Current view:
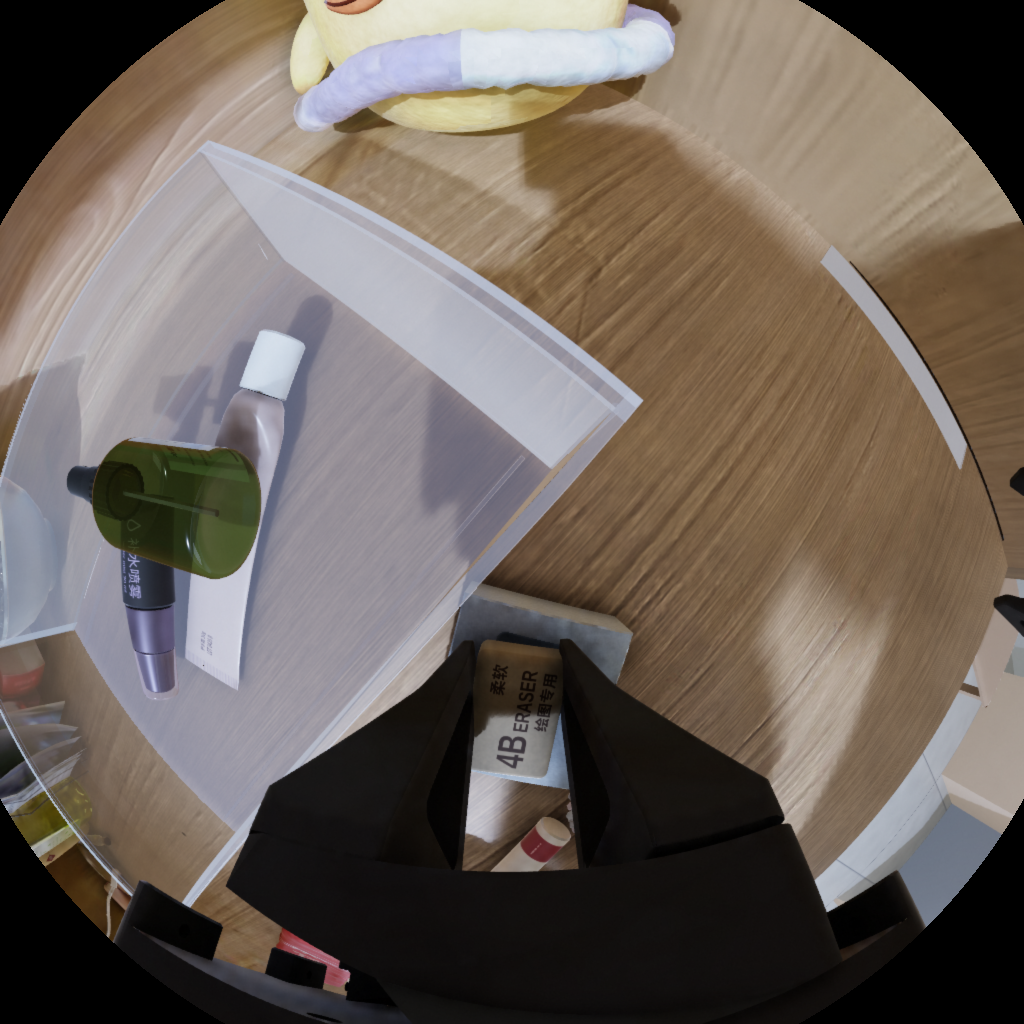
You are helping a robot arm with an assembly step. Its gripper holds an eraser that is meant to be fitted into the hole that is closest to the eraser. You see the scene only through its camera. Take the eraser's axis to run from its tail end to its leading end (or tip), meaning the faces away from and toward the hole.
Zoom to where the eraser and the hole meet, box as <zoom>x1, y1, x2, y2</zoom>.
<zoom>410, 570, 630, 790</zoom>
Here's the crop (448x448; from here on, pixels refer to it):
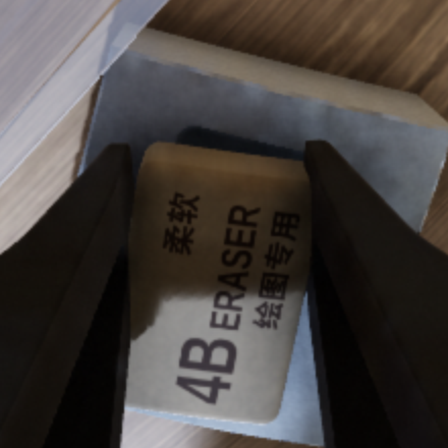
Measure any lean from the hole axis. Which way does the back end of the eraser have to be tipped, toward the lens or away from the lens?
Away from the lens
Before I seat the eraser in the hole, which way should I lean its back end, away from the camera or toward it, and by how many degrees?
Away from the camera, by 3 degrees.
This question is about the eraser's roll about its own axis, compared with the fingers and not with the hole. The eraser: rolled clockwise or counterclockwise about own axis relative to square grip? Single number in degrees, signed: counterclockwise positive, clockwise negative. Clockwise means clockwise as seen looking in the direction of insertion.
-10
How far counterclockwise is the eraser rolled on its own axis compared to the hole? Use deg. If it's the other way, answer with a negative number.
6
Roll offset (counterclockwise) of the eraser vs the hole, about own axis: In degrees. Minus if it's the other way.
6
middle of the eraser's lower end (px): (212, 268)
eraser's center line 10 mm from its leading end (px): (211, 295)
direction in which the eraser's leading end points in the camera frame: [0.01, 0.07, 1.00]
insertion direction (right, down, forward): [0.00, 0.02, 1.00]
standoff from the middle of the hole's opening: 2.7 mm
